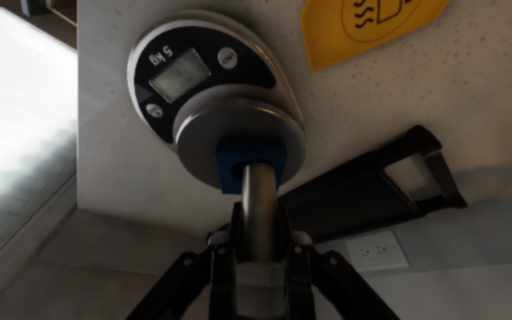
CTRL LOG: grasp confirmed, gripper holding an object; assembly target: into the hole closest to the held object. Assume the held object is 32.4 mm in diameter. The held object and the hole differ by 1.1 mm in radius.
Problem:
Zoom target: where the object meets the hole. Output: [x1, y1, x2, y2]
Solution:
[160, 120, 330, 290]
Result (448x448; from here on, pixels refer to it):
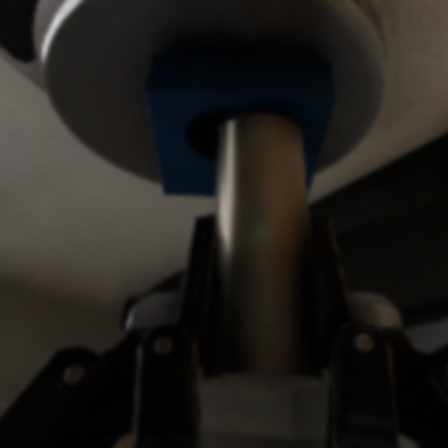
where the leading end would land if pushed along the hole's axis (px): x=260, y=132
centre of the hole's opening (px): x=229, y=138
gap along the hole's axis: 2 mm
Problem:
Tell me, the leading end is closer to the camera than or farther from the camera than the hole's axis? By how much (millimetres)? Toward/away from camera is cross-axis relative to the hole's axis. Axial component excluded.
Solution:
4 mm closer
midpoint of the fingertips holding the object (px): x=260, y=234
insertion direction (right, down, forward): [0.02, -0.74, 0.68]
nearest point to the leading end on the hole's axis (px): x=229, y=141
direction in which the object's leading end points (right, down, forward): [0.00, -0.76, 0.65]
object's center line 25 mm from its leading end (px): x=261, y=192
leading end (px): x=260, y=135
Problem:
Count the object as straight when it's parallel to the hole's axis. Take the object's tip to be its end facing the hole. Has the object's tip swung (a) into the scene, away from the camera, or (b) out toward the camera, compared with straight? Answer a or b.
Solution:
b
